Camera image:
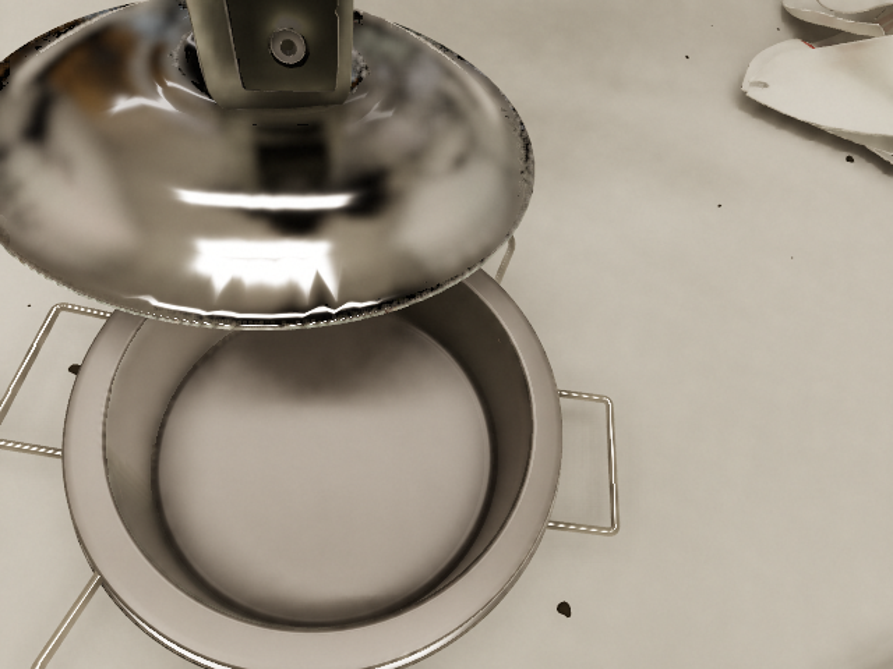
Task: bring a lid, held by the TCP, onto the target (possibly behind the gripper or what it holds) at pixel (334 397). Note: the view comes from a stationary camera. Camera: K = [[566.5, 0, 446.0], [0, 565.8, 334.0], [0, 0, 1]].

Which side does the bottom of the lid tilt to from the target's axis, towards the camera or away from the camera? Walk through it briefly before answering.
If it were straight, the lid would be seen about 49° from end-on
It's seen about 57° from end-on
Its back end leans 57 - 49 = 8° away from the camera, so its bottom points towards the camera
Answer: Towards

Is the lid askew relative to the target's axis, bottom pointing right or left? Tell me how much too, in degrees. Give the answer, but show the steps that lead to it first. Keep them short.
Bottom at [277, 120]
10 mm back along its center line: [273, 67]
If it were straight, that would be at [273, 72]
The difference has a component of 0.6 px right
At about 6.21 px/mm, that's 0.6 / 6.21 = 0.1 mm
Its back end leans asin(0.1 / 10) = 1° that way, so its bottom points left
Answer: 1° left

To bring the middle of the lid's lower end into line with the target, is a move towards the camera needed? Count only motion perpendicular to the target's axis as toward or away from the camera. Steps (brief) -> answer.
Bottom at [277, 120], target at [334, 397]
Gap along the axis ≈ 34.3 mm
Pushed straight on, it lands at [288, 238]
Its miss has a component of 160.0 px away from the camera
Scale that way ≈ 3.91 px/mm
Offset = 160.0 / 3.91 = 40.9 mm
Answer: Yes
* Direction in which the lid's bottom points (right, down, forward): [-0.17, 0.60, 0.78]
